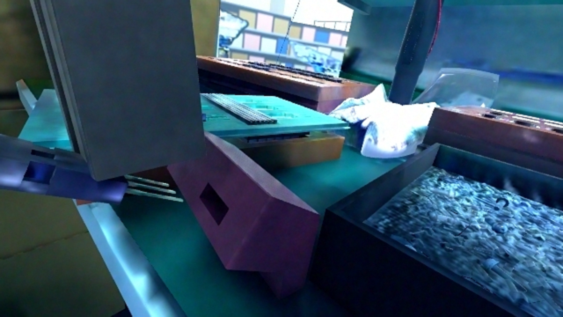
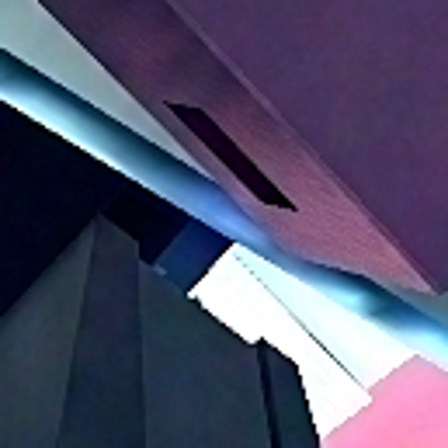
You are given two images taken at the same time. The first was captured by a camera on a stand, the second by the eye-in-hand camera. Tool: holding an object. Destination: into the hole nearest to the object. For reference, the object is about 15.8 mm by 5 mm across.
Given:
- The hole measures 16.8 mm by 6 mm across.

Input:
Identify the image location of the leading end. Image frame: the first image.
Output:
[174, 192]
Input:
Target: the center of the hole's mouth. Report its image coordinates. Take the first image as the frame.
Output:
[213, 202]
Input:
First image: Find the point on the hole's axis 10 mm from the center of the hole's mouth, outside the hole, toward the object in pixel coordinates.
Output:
[184, 194]
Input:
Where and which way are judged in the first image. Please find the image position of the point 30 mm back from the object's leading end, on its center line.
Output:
[27, 163]
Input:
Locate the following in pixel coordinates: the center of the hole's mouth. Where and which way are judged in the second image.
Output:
[232, 157]
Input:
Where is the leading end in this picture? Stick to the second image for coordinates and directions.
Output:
[160, 267]
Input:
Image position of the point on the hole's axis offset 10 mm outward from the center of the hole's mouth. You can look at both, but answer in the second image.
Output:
[176, 240]
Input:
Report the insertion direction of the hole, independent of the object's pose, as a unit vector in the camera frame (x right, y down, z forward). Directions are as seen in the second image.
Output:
[0.55, -0.81, 0.20]
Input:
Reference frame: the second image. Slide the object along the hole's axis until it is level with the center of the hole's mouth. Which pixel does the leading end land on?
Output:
[233, 159]
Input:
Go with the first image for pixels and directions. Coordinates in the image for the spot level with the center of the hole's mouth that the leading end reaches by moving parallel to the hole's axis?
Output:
[213, 203]
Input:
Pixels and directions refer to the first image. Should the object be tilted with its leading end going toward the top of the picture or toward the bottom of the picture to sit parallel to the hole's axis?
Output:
Down
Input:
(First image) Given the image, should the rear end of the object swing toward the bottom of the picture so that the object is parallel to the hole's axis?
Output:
No
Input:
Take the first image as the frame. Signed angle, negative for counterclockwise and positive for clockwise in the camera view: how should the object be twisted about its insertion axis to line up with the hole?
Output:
7°
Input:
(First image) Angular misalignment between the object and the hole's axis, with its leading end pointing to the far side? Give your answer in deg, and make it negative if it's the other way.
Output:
0
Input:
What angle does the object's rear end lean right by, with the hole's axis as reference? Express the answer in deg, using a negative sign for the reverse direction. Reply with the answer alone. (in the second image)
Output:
-1
